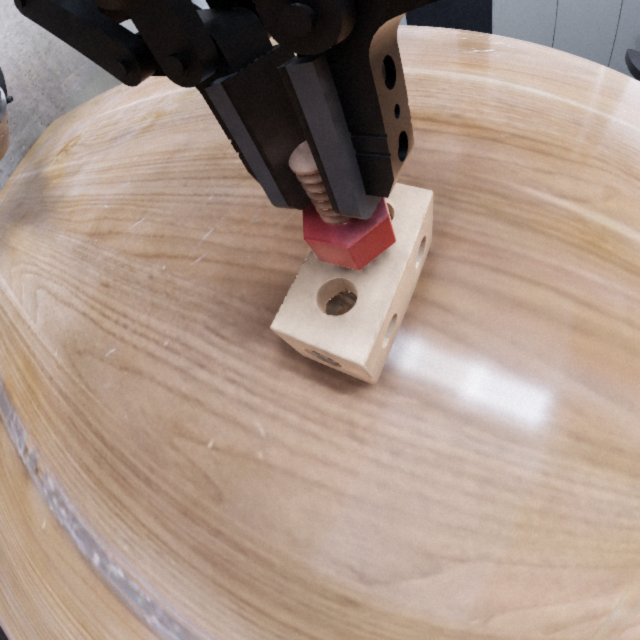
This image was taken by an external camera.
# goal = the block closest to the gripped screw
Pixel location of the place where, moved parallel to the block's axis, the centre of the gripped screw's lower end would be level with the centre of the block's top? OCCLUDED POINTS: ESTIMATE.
(356, 239)
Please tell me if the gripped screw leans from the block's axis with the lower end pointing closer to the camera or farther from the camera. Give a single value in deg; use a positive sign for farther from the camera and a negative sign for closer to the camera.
-2
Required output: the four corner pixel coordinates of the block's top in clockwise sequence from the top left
(351, 173), (434, 189), (363, 367), (267, 328)
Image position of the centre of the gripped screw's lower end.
(354, 234)
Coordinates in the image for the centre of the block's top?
(357, 252)
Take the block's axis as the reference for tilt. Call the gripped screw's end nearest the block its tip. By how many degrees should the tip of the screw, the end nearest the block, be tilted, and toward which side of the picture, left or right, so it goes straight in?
6° to the left
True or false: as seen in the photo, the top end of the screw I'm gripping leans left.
True
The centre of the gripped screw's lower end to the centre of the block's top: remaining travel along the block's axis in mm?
2.9 mm
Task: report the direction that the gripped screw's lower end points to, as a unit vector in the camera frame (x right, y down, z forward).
[0.36, 0.36, 0.86]
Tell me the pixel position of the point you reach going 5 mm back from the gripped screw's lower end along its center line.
(349, 224)
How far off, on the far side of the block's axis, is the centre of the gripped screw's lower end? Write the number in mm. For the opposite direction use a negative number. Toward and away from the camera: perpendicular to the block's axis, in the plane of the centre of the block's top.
4.4
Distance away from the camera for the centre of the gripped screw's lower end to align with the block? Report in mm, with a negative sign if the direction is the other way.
-4.4
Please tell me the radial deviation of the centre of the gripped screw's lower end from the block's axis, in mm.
4.5 mm
